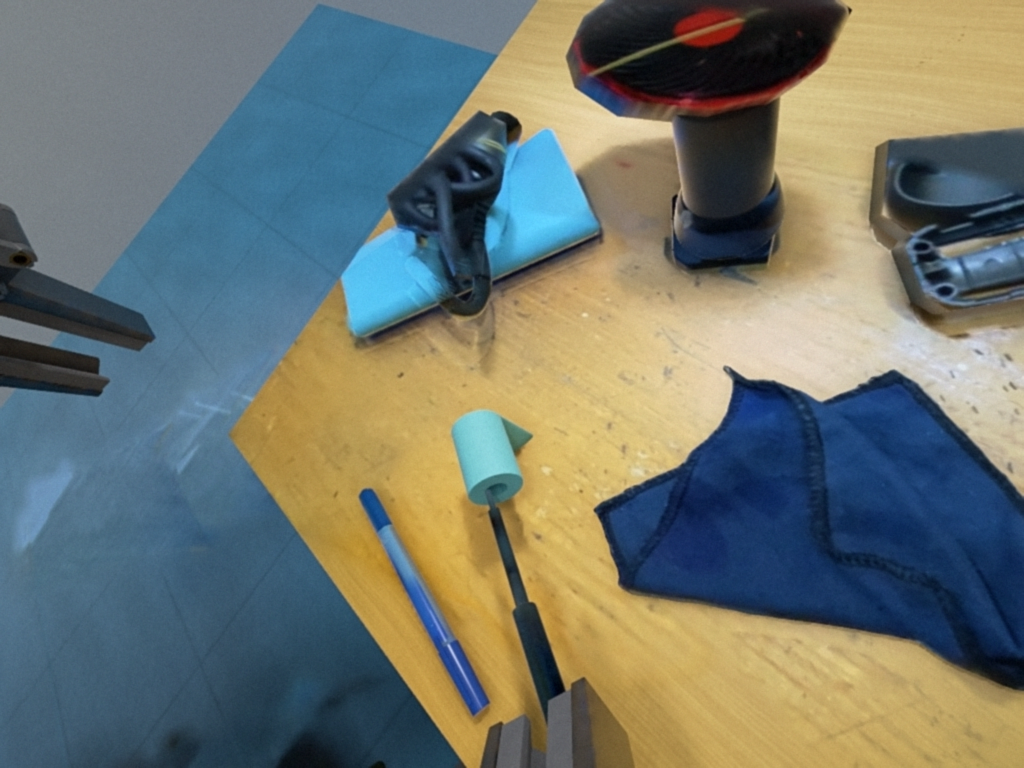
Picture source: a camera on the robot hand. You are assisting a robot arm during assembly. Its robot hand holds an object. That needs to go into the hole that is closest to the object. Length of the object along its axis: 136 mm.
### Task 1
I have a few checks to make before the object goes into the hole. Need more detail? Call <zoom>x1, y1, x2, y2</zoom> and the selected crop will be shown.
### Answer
<zoom>440, 470, 540, 570</zoom>
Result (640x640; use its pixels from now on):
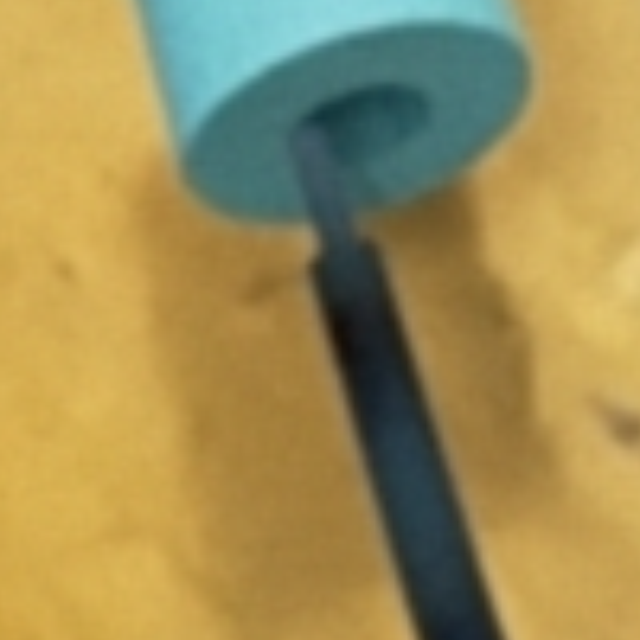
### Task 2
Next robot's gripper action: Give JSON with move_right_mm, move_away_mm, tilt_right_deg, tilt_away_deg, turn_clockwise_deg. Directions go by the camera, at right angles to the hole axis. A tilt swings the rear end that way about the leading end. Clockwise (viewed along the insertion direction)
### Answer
{"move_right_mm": 3.5, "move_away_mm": 4.1, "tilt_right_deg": -1, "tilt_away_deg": 3, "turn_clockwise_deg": 0}
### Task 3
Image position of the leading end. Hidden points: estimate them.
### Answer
[304, 134]
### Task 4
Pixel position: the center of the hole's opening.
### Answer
[360, 126]
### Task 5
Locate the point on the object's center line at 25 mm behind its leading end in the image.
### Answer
[423, 499]
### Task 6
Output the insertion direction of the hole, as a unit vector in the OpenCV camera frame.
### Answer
[-0.29, -0.70, 0.65]
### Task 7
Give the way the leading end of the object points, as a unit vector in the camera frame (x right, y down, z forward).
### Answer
[-0.30, -0.66, 0.69]
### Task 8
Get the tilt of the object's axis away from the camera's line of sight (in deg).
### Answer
58°
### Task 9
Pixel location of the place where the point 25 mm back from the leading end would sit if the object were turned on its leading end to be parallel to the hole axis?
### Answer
[418, 513]
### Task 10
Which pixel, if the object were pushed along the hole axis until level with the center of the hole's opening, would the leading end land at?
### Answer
[298, 113]
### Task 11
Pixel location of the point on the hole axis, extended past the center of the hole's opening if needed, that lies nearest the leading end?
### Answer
[367, 147]
